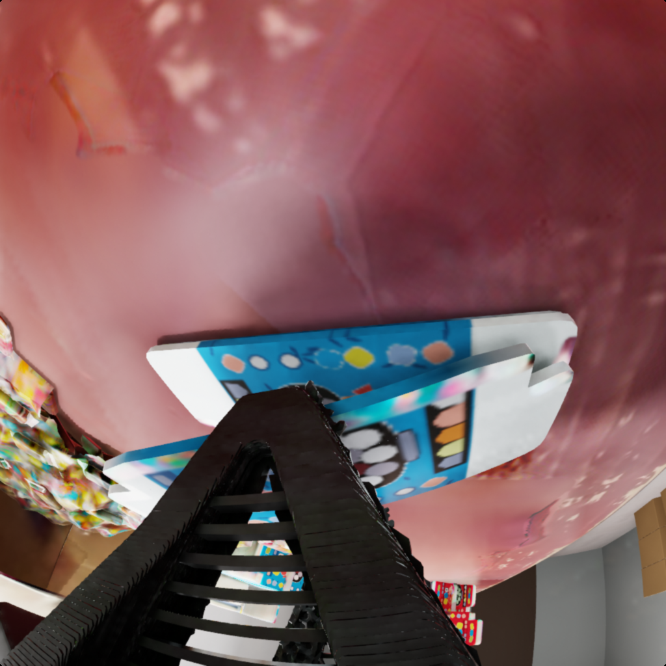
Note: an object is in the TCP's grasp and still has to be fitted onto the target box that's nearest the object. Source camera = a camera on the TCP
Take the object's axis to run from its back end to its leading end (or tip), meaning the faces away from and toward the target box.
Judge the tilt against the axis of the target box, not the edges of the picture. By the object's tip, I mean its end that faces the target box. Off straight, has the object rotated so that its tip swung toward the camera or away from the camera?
Away from the camera

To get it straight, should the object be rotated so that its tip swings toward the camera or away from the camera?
Toward the camera

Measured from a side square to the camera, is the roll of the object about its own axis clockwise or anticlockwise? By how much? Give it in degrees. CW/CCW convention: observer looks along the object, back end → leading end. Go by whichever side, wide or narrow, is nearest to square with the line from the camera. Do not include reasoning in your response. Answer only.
15.2° anticlockwise

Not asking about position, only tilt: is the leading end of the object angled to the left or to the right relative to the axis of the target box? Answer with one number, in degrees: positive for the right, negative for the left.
-19.0

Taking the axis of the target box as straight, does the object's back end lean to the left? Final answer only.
no

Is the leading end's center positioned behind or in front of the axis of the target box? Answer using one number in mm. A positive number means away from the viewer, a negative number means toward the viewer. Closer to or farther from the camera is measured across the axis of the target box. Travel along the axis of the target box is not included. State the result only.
-4.6

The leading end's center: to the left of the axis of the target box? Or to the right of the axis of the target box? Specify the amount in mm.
0.7 mm left

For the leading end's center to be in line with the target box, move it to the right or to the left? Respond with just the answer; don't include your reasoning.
right

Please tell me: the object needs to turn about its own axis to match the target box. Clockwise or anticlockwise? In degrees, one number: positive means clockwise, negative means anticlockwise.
+1.1

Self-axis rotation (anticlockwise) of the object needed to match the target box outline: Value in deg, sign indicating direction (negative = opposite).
-1.1
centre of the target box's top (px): (339, 409)
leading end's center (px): (321, 474)
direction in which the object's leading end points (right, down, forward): [-0.14, -0.65, 0.75]
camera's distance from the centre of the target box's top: 10.3 cm
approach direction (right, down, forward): [0.19, -0.65, 0.73]
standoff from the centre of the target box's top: 25.0 mm
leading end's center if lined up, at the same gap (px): (323, 481)
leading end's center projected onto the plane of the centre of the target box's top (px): (339, 400)
